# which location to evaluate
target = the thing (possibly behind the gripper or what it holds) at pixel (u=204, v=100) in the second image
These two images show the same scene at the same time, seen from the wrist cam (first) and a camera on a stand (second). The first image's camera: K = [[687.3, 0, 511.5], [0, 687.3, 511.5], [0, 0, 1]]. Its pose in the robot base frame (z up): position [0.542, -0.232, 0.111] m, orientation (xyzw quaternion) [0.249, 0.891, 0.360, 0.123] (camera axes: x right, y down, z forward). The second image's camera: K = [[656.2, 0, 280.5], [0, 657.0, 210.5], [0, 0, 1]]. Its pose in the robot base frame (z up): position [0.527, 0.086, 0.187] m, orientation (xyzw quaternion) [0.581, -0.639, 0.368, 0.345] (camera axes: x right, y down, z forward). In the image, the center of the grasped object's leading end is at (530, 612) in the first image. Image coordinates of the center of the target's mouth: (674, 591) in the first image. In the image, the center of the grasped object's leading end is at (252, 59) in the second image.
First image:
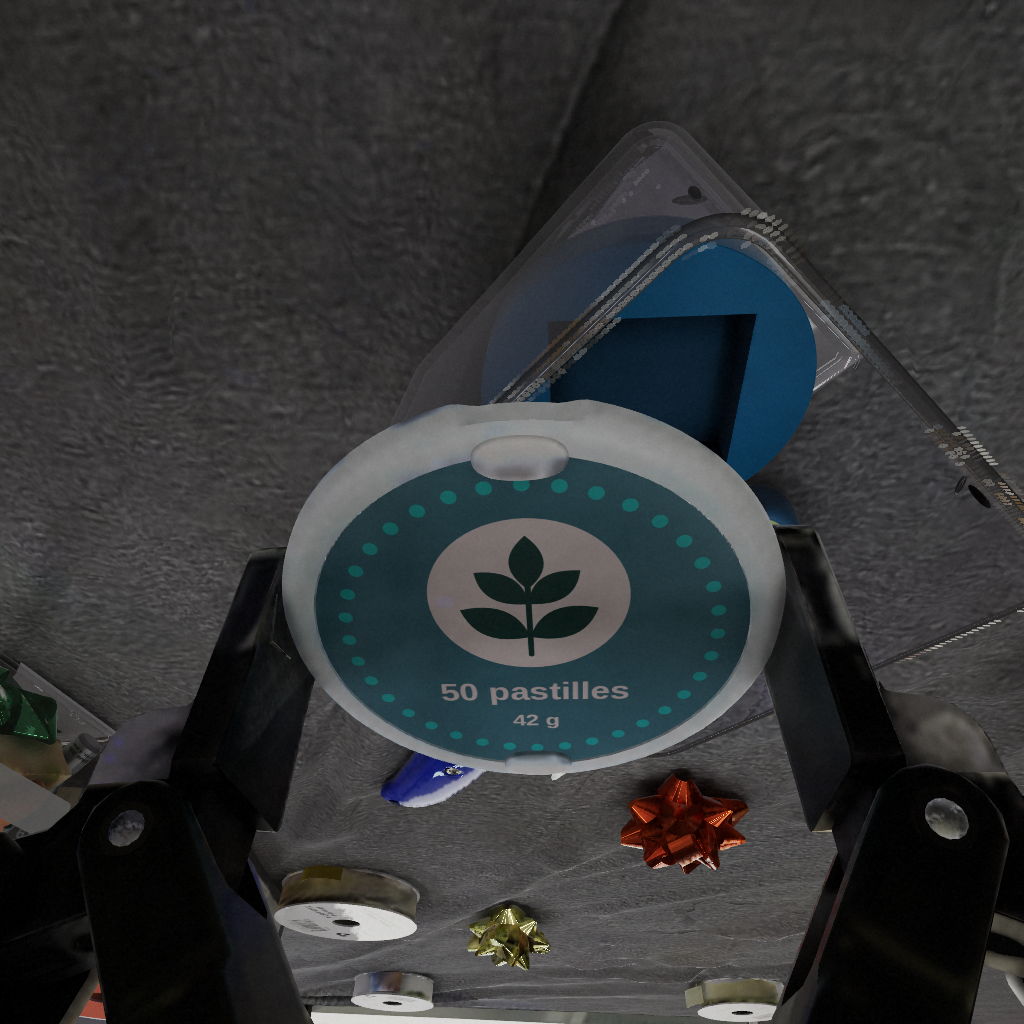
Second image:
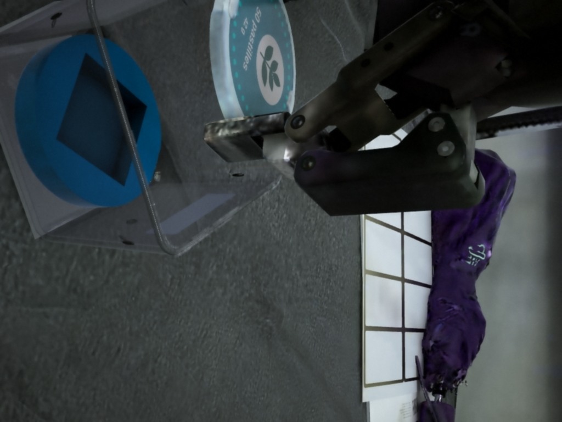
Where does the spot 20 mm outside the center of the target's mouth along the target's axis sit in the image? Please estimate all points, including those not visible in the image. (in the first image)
(691, 689)
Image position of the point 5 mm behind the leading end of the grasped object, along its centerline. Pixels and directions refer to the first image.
(530, 635)
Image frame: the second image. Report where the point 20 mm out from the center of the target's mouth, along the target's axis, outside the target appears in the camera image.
(245, 92)
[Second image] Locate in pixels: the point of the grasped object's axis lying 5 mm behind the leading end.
(263, 58)
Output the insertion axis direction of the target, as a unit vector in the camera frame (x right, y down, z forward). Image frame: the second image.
[-0.87, 0.07, 0.49]
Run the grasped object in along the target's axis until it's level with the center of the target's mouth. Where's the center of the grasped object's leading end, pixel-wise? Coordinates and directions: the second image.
(229, 64)
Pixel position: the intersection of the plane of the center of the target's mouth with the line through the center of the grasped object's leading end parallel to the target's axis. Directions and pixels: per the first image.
(532, 556)
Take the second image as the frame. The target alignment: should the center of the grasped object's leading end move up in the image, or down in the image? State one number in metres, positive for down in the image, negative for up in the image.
0.0124
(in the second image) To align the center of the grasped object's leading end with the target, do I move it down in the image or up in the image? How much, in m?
0.0124 m down
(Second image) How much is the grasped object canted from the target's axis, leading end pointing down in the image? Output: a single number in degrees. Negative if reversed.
-6
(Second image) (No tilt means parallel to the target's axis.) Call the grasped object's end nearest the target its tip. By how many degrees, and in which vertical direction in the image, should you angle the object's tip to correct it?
6° down
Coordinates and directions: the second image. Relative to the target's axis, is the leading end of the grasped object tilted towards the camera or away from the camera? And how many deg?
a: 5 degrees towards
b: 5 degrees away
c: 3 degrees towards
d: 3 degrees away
a
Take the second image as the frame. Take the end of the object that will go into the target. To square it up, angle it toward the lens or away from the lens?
Away from the lens
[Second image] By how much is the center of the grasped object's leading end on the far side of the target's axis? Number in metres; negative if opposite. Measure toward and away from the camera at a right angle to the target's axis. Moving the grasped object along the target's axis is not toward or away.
0.0242
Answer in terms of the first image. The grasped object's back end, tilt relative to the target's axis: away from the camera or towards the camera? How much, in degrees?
8 degrees towards
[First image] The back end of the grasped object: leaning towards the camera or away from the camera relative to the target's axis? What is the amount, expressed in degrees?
8 degrees towards
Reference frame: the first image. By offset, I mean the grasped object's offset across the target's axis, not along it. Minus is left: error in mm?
-24.5 mm
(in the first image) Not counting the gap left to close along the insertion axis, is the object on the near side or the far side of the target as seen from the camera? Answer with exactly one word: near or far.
near
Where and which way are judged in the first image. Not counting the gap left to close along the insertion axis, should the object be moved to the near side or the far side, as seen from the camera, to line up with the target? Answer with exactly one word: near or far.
far
